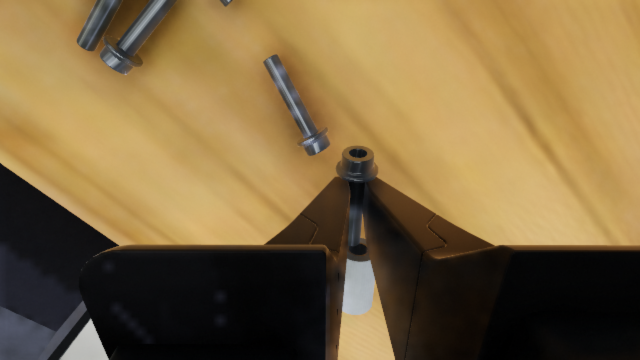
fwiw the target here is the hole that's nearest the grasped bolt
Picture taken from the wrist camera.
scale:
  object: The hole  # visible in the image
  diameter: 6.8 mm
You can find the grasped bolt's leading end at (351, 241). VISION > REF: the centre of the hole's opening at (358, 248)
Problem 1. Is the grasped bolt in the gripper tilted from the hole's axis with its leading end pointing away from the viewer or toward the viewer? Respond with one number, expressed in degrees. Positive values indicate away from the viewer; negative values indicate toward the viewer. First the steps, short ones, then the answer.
Leading end at (351, 241)
30 mm back along its center line: (356, 171)
If it were straight, that would be at (357, 163)
The difference has a component of 6.4 px toward the viewer
At about 1.27 px/mm, that's 6.4 / 1.27 = 5.0 mm
Its rear end leans asin(5.0 / 30) = 10° that way, so its leading end points away from the viewer
Answer: 10
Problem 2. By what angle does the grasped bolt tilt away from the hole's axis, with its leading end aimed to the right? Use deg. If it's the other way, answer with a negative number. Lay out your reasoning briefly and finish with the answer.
Leading end at (351, 241)
30 mm back along its center line: (356, 171)
If it were straight, that would be at (357, 163)
The difference has a component of 0.3 px to the left
At about 3.23 px/mm, that's 0.3 / 3.23 = 0.1 mm
Its rear end leans asin(0.1 / 30) = 0° that way
Answer: 0
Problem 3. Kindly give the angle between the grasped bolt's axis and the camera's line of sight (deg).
45 degrees
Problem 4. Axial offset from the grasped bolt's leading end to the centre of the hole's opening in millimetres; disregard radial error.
3.1 mm
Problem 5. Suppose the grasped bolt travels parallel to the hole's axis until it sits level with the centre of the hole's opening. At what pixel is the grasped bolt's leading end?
(351, 248)
